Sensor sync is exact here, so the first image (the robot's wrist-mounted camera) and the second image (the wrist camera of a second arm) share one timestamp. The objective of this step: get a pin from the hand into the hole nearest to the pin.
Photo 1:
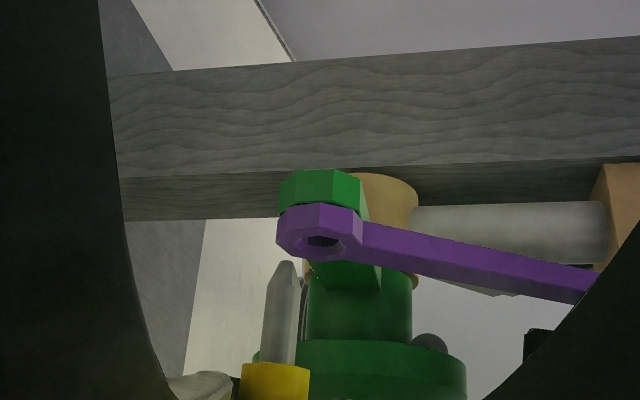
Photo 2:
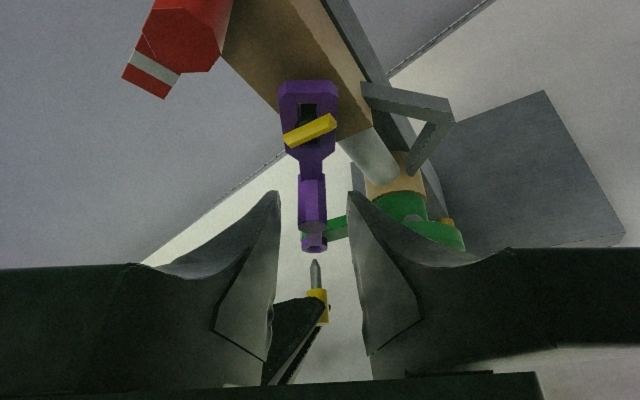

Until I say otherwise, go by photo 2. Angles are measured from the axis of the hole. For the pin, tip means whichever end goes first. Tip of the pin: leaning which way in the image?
Left
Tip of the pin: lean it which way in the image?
Right
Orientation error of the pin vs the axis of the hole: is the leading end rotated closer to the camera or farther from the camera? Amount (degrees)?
0°
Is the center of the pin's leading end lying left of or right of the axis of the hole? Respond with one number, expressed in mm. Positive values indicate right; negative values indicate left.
0
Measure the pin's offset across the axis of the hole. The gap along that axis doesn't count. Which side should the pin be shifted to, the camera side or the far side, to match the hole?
The camera side, 7 mm.
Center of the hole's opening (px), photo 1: (319, 245)
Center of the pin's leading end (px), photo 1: (286, 261)
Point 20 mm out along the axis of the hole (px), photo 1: (313, 337)
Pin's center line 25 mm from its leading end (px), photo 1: (274, 384)
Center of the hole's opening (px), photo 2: (314, 248)
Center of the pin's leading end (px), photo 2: (314, 259)
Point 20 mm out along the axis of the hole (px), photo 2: (315, 277)
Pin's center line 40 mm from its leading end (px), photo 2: (318, 319)
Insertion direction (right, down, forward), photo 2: [-0.04, -0.86, 0.51]
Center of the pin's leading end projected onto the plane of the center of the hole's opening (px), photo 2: (314, 252)
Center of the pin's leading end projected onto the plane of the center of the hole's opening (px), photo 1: (288, 239)
